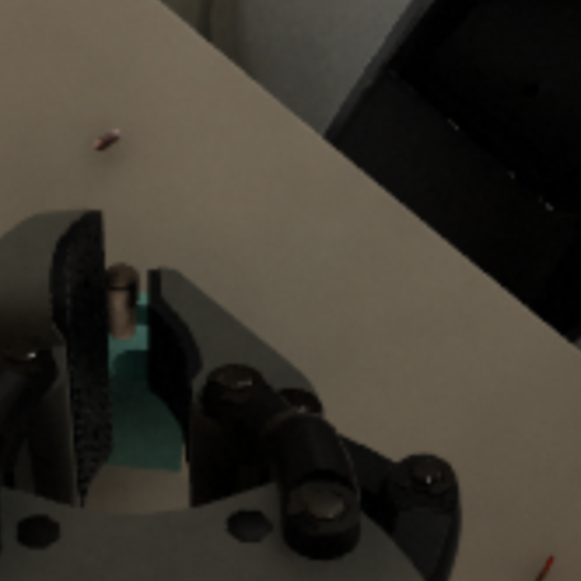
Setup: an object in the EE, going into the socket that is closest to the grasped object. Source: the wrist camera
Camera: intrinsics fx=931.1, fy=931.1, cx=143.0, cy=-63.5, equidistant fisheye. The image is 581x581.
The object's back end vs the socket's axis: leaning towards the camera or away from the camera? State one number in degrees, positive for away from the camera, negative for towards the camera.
0
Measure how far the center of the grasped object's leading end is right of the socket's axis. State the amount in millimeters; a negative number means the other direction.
-3.7
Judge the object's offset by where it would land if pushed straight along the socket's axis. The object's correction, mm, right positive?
3.7 mm
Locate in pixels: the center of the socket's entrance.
(137, 365)
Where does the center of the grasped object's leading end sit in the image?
(122, 333)
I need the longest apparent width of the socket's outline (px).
51
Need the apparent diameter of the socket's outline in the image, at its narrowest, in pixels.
32
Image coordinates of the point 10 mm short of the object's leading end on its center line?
(121, 295)
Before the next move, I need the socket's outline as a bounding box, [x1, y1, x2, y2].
[112, 349, 163, 381]
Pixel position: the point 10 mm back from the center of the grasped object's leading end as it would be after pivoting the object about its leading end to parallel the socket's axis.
(124, 295)
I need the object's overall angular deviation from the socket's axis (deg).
3
